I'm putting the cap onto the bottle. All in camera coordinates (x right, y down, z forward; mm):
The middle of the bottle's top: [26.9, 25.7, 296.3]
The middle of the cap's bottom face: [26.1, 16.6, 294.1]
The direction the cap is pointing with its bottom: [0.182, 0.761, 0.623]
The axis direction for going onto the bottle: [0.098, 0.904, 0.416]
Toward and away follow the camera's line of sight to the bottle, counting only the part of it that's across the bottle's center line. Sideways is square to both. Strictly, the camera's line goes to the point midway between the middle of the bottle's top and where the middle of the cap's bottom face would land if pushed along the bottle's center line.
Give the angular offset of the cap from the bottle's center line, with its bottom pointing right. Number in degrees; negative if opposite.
4
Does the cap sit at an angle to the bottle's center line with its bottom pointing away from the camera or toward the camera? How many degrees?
away, 15°
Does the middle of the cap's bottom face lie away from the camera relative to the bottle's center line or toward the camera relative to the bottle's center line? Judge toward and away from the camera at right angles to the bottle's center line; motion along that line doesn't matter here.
away
